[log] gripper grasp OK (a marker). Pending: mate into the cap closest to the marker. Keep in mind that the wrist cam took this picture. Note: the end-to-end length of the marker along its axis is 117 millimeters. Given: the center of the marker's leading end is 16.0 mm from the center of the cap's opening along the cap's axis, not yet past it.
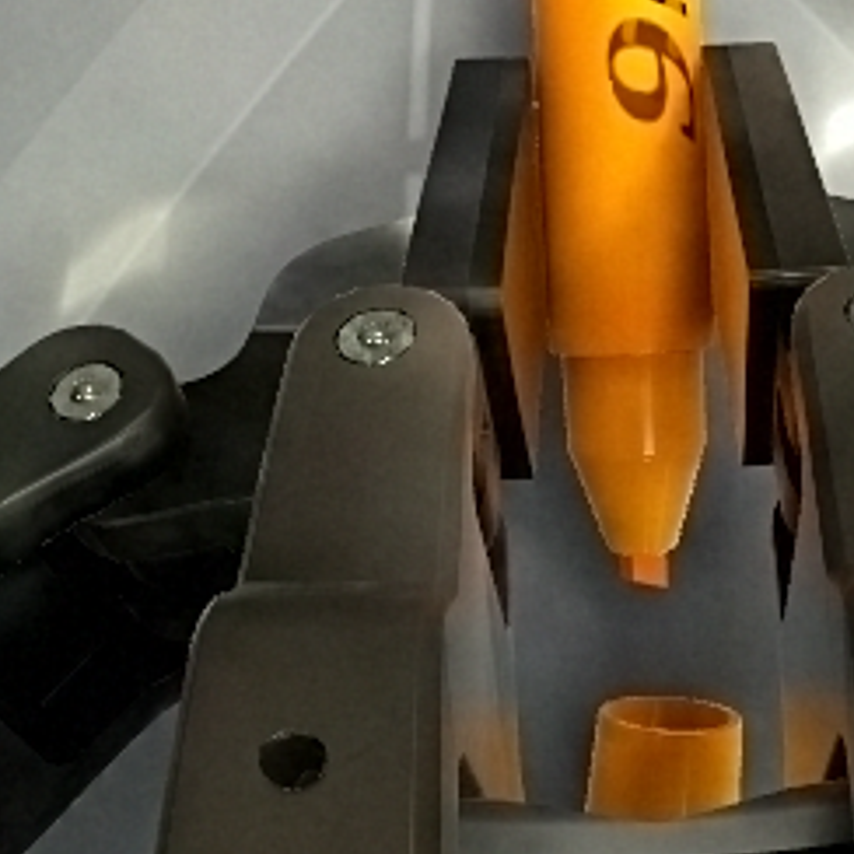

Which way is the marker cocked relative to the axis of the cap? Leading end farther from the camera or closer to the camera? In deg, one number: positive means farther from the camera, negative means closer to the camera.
10
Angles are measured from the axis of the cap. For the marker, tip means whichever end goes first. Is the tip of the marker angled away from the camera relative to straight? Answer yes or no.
yes
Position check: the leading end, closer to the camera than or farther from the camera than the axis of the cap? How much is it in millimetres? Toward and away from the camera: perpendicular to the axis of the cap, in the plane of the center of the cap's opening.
8 mm closer
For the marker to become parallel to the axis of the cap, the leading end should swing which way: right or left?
left
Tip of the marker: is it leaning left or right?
Right.
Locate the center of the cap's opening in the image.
(670, 713)
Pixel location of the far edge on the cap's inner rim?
(670, 698)
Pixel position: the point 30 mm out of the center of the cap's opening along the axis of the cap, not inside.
(690, 460)
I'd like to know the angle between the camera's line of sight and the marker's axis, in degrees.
71
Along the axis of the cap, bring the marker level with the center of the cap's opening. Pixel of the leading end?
(637, 731)
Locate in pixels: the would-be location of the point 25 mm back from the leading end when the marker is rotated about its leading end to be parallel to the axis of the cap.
(666, 358)
